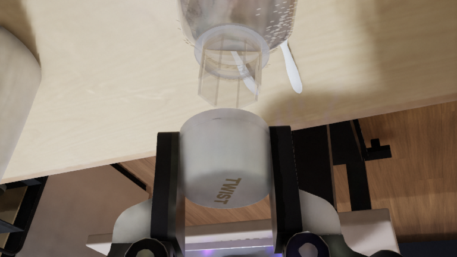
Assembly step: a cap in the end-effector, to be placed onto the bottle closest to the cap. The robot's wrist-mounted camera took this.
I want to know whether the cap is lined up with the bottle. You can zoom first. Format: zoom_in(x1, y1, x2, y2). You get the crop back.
zoom_in(110, 0, 350, 240)
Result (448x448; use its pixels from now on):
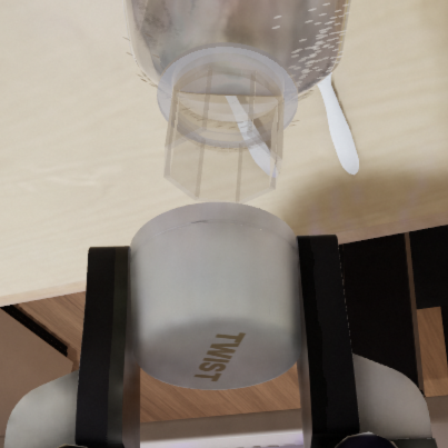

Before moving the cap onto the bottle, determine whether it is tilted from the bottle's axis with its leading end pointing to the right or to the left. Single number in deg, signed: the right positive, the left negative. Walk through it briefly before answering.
Leading end at (213, 253)
20 mm back along its center line: (216, 348)
If it were straight, that would be at (205, 349)
The difference has a component of 11.0 px to the right
At about 5.72 px/mm, that's 11.0 / 5.72 = 1.9 mm
Its tail end leans asin(1.9 / 20) = 5° that way, so its leading end points to the left
So: -5

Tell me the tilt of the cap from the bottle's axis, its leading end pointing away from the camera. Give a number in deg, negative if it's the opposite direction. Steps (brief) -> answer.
If it were straight, the cap would be seen about 57° from end-on
It's seen about 56° from end-on
Its tail end leans 57 - 56 = 1° nearer to the camera, so its leading end points further from the camera
So: 1

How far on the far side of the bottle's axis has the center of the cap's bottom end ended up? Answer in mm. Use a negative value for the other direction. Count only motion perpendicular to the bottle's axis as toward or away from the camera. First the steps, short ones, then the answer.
Leading end at (213, 253), bottle at (222, 168)
Gap along the axis ≈ 25.4 mm
Pushed straight on, it lands at (222, 152)
Its miss has a component of 16.2 px nearer to the camera
Scale that way ≈ 3.05 px/mm
Offset = 16.2 / 3.05 = 5.3 mm
So: -5.3
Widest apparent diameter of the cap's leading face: 168 px
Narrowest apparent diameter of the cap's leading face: 94 px
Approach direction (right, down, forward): [0.07, -0.83, 0.56]
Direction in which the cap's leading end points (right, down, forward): [-0.03, -0.82, 0.58]
